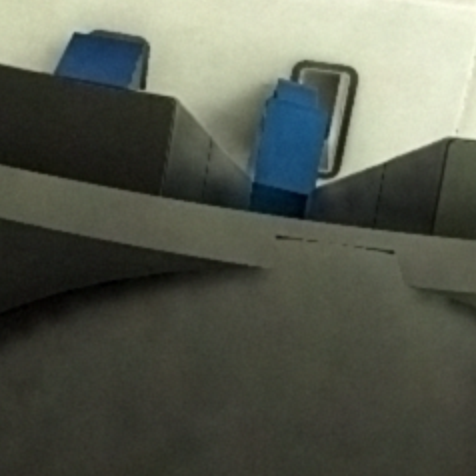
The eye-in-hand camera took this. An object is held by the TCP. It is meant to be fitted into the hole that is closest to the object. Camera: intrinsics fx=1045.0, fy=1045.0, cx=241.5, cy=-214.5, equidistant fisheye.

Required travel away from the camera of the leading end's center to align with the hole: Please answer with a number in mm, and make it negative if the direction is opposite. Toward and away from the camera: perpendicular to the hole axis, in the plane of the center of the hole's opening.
0
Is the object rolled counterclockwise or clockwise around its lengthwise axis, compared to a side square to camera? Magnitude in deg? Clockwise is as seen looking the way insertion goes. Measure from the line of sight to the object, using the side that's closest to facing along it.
10° clockwise
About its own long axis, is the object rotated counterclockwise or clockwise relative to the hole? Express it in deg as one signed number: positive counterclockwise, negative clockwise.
-7
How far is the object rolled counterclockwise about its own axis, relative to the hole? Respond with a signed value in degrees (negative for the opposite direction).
-7
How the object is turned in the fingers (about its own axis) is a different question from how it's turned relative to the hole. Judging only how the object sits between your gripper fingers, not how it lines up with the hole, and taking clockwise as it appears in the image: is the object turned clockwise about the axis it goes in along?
Yes
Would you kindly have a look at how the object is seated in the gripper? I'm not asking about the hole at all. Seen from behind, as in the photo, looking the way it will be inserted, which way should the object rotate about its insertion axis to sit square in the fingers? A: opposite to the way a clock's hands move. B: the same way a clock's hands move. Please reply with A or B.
A
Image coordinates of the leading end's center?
(284, 127)
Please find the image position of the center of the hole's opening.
(316, 121)
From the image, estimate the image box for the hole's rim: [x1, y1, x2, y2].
[286, 69, 347, 171]
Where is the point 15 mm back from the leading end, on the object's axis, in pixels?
(279, 175)
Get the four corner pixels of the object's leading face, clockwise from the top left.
(278, 77), (317, 87), (288, 174), (251, 165)
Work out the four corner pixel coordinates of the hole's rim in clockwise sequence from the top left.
(303, 69), (347, 75), (328, 171), (286, 165)
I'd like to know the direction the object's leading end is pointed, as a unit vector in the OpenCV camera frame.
[0.09, -0.21, 0.97]
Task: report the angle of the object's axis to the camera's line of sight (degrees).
31
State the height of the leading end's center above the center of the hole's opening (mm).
3
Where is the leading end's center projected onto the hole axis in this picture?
(316, 130)
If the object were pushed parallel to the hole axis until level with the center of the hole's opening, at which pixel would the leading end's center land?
(284, 119)
